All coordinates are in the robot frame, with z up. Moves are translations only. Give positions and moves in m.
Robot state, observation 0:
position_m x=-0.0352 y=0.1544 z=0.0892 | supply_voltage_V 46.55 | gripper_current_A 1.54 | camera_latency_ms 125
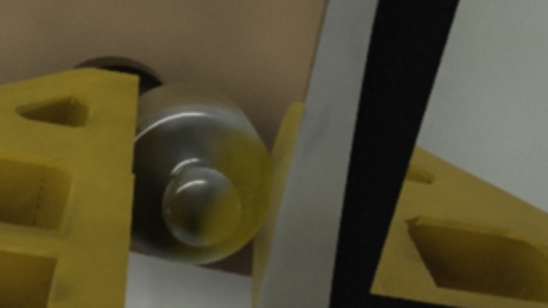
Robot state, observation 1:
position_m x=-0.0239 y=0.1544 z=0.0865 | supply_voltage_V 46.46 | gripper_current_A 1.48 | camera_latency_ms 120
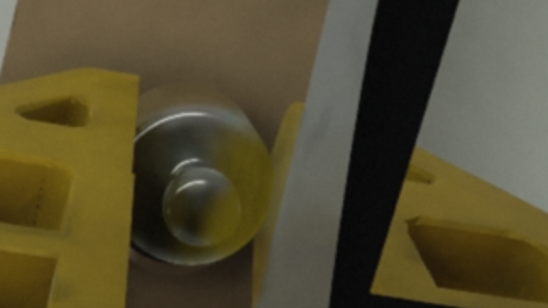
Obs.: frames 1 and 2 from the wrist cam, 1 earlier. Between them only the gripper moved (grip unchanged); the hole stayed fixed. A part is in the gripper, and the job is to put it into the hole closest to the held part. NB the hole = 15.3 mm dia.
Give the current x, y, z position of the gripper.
x=-0.0239 y=0.1544 z=0.0865
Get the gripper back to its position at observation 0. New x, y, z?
x=-0.0352 y=0.1544 z=0.0892
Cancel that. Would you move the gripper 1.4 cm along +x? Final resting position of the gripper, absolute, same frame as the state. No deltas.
x=-0.0099 y=0.1544 z=0.0865
